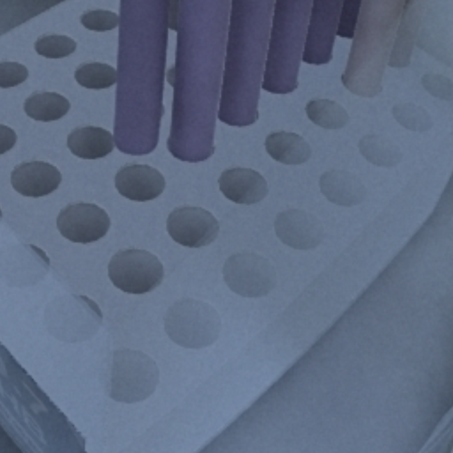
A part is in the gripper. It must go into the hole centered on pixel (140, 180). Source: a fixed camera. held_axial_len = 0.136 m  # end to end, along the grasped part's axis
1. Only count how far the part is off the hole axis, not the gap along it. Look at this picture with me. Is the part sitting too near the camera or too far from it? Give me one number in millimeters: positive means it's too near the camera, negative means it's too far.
-5.6 mm
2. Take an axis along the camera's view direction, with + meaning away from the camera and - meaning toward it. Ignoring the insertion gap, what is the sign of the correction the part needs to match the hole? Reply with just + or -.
-
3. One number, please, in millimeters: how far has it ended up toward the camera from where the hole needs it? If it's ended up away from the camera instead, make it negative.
-5.6 mm
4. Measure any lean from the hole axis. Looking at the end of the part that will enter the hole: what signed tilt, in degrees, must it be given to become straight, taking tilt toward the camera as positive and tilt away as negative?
-15°
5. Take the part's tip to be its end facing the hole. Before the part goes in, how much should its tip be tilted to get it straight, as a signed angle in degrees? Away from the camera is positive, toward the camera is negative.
+15°
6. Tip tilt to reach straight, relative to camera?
15° away from the camera.
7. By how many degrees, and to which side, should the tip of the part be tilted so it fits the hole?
2° to the right
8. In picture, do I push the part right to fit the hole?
Yes
